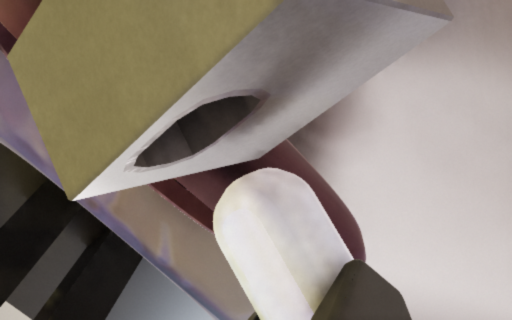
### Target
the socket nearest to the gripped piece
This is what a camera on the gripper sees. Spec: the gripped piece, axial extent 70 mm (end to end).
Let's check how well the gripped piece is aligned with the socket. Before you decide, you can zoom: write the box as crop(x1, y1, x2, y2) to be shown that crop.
crop(120, 10, 430, 320)
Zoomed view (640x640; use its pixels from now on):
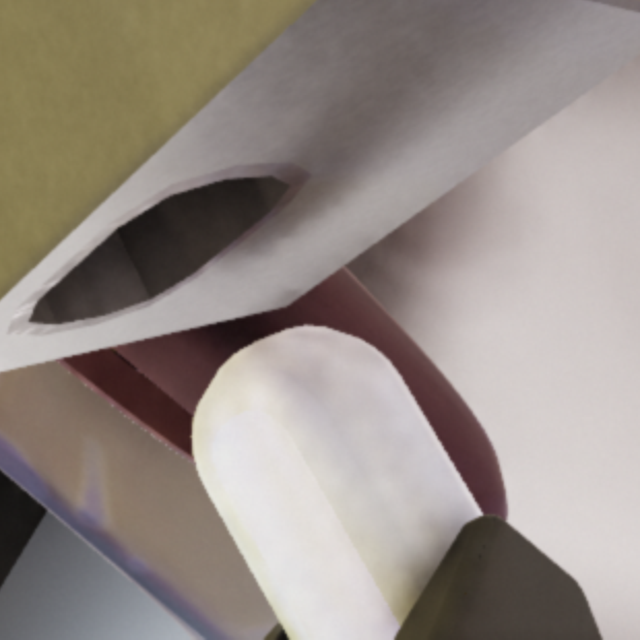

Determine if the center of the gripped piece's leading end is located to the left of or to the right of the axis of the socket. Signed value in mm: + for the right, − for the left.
4.2

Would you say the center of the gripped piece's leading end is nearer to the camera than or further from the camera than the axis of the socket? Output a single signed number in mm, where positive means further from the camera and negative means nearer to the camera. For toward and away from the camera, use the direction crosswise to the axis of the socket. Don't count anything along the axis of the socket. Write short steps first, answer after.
Leading end at (252, 346), socket at (159, 254)
Gap along the axis ≈ 7.9 mm
Pushed straight in, it lands at (220, 281)
Its miss has a component of 51.1 px further from the camera
Scale that way ≈ 2.65 px/mm
Offset = 51.1 / 2.65 = 19.3 mm
Final answer: 19.3

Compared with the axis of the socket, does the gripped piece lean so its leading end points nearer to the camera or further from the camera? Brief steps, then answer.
If it were straight, the gripped piece would be seen about 80° from end-on
It's seen about 83° from end-on
Its rear end leans 83 - 80 = 3° further from the camera, so its leading end points nearer to the camera
Final answer: Nearer

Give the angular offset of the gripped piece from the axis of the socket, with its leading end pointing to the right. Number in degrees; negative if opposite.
-3

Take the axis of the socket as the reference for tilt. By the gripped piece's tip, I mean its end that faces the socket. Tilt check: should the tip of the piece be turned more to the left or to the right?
right
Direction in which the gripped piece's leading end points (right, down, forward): [-0.50, -0.86, 0.13]
